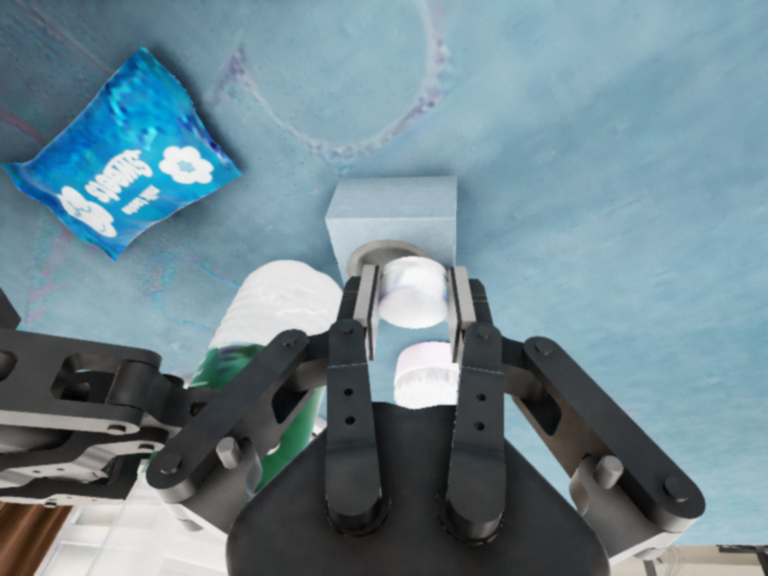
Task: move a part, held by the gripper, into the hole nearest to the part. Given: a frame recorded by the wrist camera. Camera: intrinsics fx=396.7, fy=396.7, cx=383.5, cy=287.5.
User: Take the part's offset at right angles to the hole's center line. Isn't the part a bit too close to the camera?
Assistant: Yes
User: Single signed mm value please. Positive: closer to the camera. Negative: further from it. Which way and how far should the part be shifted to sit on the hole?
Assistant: -4.5
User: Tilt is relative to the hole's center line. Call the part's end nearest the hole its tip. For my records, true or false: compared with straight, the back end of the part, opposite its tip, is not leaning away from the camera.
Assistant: False
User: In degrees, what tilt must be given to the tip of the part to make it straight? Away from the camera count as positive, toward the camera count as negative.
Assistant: +4°
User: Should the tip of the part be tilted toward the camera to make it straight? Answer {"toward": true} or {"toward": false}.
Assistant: {"toward": false}
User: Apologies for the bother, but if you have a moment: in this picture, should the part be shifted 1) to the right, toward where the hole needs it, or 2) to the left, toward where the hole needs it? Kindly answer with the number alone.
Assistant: 2
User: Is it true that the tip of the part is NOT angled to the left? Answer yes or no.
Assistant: no
